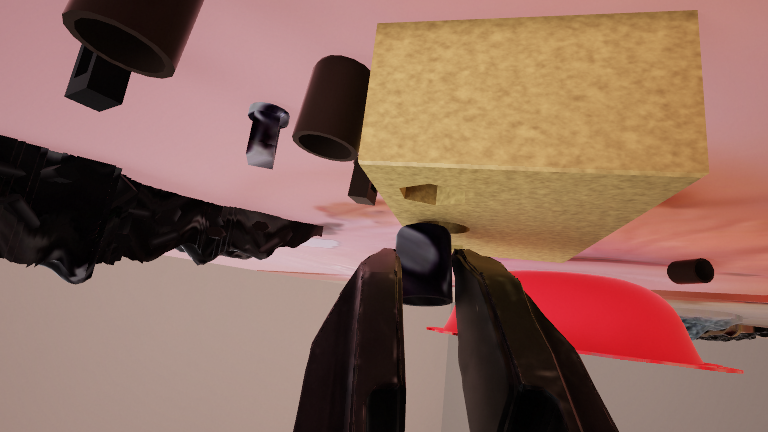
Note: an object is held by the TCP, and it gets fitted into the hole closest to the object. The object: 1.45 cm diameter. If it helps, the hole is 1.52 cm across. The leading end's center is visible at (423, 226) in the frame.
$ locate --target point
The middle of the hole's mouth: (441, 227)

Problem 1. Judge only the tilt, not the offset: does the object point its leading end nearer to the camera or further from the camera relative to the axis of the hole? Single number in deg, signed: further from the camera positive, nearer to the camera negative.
9
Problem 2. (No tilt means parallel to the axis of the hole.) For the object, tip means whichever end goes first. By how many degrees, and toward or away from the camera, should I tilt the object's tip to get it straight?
9 degrees, toward the camera.
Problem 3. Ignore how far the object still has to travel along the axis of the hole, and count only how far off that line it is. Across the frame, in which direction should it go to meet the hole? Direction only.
right
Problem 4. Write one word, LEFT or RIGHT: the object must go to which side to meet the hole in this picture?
RIGHT
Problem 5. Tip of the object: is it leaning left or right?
Left.
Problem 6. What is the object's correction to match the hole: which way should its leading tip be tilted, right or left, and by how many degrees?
Right, 5 degrees
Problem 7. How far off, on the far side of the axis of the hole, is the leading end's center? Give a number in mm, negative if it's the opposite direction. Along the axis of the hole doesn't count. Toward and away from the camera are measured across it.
-5
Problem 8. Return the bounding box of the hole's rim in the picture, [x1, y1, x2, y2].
[414, 221, 469, 233]
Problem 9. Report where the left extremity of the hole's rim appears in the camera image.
(414, 225)
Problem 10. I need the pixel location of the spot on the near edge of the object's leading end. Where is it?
(423, 217)
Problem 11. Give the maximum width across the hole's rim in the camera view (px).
55 px
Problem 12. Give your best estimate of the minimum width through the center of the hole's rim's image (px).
12 px
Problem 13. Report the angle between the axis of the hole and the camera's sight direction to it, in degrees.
78 degrees
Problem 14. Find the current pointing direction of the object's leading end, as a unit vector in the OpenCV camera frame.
[0.04, -0.92, 0.38]
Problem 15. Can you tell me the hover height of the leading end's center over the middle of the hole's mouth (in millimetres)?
1 mm
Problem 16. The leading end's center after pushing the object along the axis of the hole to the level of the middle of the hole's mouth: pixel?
(424, 222)
